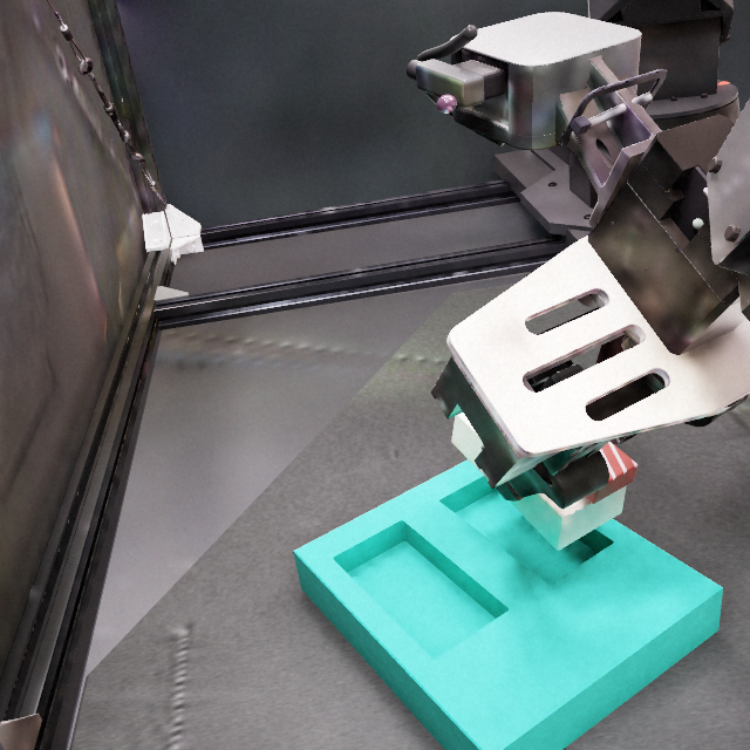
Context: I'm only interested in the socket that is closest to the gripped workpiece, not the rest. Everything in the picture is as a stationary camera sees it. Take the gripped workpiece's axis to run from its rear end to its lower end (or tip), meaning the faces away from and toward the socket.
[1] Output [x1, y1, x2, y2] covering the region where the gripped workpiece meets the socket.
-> [370, 330, 740, 700]
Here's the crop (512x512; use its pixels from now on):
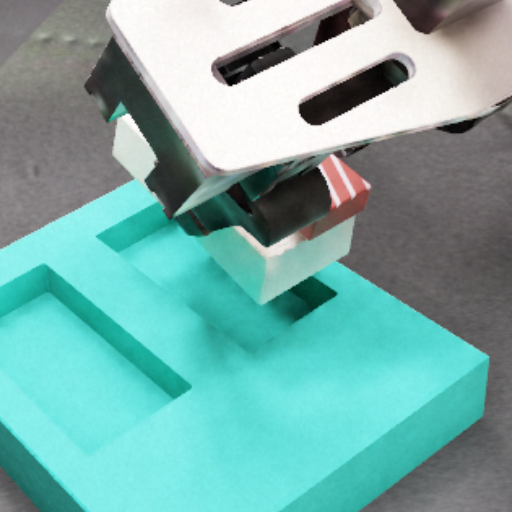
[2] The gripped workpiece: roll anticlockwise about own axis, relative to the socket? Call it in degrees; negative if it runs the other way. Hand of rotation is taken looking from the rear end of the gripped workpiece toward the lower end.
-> -2
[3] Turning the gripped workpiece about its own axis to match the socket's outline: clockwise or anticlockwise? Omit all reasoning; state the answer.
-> anticlockwise
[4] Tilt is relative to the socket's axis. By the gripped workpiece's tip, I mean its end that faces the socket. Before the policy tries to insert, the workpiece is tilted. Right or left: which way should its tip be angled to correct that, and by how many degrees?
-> Right, 9 degrees
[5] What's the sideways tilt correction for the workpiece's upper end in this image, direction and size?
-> Left, 9°
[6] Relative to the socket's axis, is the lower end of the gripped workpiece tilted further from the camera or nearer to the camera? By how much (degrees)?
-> 10° further
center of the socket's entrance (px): [210, 263]
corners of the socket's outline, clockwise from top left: [94, 235], [179, 189], [340, 293], [248, 352]
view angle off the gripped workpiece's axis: 44°
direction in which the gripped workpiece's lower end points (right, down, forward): [0.00, 0.76, 0.65]
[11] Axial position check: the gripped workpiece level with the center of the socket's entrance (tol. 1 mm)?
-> no
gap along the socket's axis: 0.0229 m
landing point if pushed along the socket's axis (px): [227, 262]
